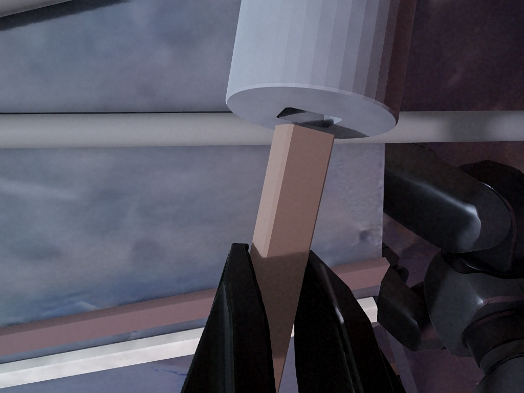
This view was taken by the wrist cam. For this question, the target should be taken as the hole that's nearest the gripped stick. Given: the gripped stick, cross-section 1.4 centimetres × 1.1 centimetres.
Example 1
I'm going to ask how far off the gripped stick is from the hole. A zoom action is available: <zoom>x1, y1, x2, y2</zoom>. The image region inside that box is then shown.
<zoom>170, 40, 430, 300</zoom>
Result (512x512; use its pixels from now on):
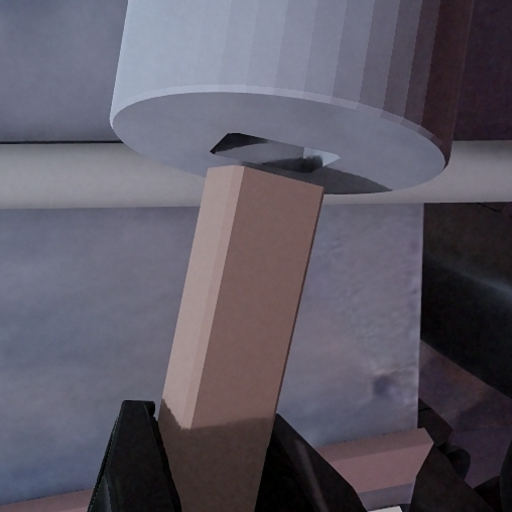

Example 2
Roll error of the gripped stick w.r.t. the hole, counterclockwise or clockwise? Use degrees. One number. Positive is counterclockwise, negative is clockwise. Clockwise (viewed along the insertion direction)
-11

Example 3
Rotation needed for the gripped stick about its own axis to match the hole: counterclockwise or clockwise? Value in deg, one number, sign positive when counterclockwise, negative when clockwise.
11

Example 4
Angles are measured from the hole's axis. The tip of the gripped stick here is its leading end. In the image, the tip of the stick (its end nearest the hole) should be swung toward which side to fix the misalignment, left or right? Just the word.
left

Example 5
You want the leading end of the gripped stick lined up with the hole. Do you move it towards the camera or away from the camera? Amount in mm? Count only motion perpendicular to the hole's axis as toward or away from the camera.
1.8 mm towards

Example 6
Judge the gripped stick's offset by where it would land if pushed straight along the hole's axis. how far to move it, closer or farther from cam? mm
closer, 1.8 mm

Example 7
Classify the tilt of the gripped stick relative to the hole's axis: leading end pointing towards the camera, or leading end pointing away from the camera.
towards

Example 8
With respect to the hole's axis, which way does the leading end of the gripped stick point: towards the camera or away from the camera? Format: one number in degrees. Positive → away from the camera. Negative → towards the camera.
-6

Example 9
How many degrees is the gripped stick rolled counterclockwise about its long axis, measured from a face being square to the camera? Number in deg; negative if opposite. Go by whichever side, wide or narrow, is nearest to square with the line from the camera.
-26

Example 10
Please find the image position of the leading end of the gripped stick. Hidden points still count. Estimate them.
[265, 178]

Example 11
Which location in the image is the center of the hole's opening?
[272, 154]

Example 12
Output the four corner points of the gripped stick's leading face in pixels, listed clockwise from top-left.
[205, 168], [237, 164], [329, 188], [289, 189]

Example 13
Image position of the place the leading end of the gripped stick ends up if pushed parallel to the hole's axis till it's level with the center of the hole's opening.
[268, 157]

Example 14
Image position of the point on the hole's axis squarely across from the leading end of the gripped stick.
[268, 175]
